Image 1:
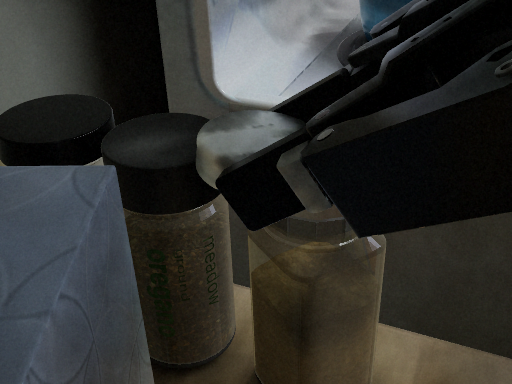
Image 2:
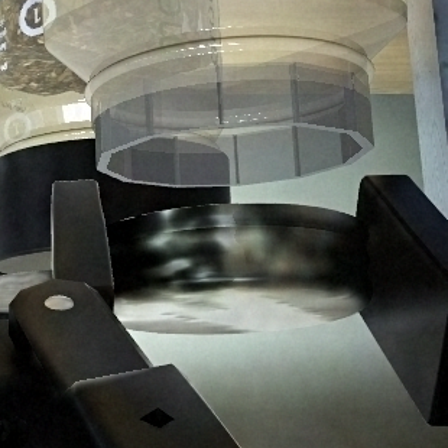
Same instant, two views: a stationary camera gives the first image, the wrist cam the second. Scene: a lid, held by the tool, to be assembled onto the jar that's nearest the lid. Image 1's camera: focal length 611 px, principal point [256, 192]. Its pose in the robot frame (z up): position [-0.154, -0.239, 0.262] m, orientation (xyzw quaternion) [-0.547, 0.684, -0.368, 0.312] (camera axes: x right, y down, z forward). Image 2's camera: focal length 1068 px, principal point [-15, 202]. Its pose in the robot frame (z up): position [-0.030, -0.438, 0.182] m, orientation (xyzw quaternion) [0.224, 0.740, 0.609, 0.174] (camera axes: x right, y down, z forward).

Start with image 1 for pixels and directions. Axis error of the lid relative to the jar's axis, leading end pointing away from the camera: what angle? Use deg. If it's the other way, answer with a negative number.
+1

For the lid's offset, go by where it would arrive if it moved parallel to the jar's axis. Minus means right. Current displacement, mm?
20.6 mm

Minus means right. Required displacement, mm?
-20.6 mm

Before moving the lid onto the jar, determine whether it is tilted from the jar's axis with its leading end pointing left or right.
Left

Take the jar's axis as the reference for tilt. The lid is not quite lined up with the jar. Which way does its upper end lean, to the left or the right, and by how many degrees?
To the right, 5°

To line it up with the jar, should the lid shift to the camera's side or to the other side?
the camera's side

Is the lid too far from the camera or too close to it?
Too far from the camera, by 3.7 mm.
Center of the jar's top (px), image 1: [316, 191]
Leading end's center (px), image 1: [258, 165]
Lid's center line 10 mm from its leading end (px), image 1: [260, 140]
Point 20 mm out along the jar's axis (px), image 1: [318, 140]
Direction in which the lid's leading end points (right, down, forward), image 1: [-0.06, 0.83, 0.55]
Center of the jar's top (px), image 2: [229, 159]
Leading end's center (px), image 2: [222, 241]
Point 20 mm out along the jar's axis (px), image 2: [238, 299]
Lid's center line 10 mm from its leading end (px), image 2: [227, 303]
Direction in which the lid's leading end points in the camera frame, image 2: [0.00, -0.96, 0.28]
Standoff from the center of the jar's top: 8.5 mm
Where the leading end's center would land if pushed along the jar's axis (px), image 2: [219, 189]
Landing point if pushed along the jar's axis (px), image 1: [258, 185]
